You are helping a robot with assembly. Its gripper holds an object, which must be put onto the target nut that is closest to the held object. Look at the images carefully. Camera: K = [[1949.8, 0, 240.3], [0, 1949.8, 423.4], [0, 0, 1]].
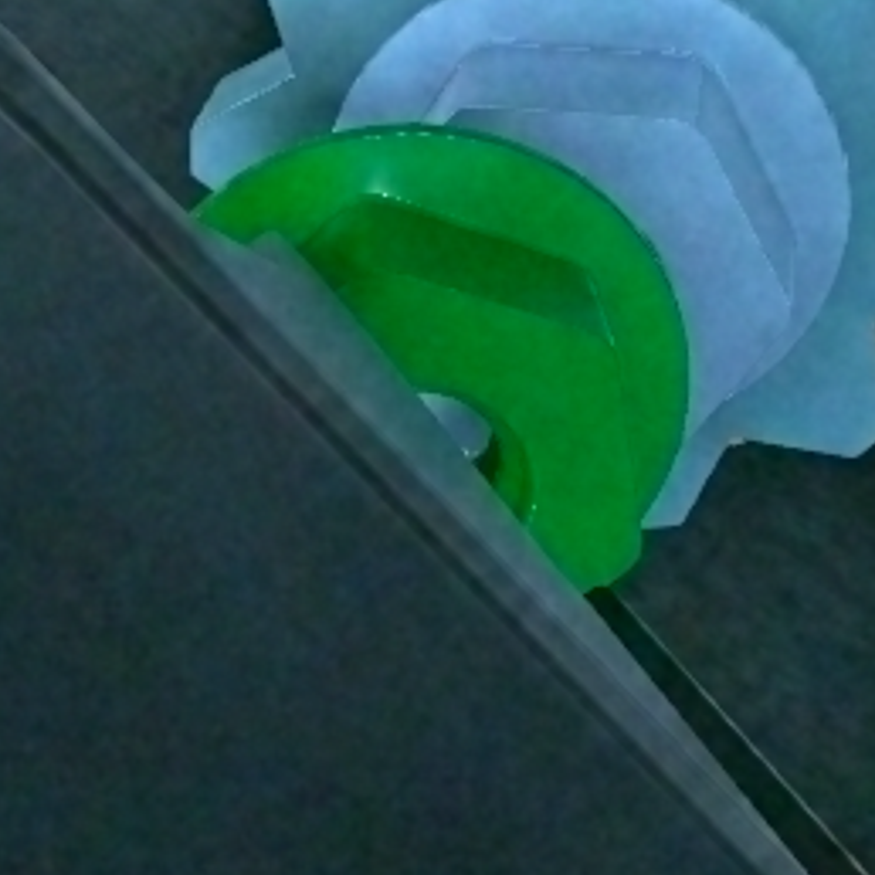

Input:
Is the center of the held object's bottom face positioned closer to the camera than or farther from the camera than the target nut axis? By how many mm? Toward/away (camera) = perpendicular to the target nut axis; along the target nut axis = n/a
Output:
5.4 mm farther
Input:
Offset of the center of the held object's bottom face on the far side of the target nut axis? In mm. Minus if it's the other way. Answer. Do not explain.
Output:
5.4
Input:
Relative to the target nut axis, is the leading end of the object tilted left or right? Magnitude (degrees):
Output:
12° left
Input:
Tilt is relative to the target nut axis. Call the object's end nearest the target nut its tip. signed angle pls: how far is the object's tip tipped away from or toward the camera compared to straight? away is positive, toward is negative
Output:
+7°
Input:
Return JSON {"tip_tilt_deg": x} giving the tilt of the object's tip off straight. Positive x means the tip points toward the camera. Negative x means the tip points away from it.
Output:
{"tip_tilt_deg": -7}
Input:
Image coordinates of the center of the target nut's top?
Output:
(559, 297)
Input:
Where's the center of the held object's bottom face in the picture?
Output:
(399, 389)
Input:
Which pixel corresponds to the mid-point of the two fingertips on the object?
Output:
(406, 465)
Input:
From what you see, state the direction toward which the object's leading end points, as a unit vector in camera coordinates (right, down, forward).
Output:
[0.01, -0.47, 0.88]
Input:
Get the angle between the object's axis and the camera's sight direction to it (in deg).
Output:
27
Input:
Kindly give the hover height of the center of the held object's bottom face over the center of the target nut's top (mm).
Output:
6.1
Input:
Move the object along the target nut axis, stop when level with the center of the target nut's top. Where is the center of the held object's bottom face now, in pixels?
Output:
(415, 339)
